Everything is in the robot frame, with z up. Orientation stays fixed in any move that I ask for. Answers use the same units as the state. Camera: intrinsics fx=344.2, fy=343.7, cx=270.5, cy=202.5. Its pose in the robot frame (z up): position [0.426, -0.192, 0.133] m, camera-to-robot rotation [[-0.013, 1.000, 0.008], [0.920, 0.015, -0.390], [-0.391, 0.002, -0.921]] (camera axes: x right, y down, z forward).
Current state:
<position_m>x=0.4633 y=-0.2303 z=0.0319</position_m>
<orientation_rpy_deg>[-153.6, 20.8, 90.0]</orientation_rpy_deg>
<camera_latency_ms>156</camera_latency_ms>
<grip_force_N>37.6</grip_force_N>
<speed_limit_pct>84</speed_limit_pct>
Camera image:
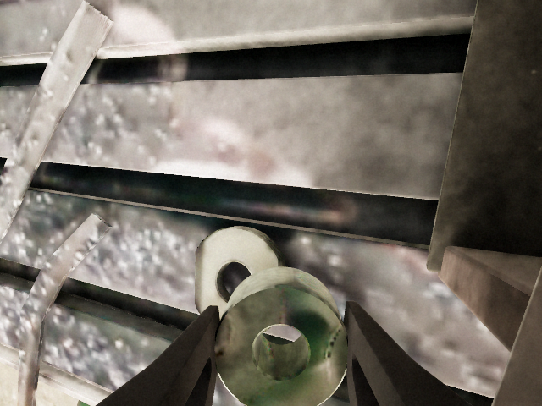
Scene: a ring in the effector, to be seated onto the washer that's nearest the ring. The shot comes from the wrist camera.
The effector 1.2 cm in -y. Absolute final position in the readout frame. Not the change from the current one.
x=0.4633 y=-0.2423 z=0.0319
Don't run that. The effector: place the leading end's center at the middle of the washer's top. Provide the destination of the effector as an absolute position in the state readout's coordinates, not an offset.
x=0.4548 y=-0.2562 z=0.0199
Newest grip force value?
37.6 N
